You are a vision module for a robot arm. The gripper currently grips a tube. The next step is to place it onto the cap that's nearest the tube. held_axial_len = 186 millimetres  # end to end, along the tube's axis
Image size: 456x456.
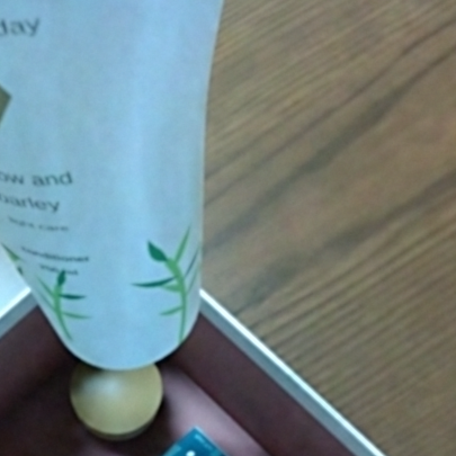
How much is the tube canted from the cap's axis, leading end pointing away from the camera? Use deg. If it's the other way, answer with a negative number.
-6
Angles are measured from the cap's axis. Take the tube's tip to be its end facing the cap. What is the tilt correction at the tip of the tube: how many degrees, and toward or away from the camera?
6° away from the camera
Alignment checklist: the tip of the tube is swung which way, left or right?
right
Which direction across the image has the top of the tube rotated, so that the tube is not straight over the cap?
Left
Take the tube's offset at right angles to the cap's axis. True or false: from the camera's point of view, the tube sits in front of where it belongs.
False
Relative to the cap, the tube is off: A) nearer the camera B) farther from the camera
B
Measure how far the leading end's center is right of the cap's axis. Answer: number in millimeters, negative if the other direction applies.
4.9
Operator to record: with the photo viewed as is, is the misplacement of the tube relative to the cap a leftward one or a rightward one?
Rightward
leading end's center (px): (125, 302)
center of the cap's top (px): (115, 388)
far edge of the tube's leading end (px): (125, 240)
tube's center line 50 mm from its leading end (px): (89, 198)
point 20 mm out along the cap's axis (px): (115, 377)
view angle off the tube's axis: 31°
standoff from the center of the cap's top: 94.8 mm
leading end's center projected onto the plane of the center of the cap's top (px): (125, 381)
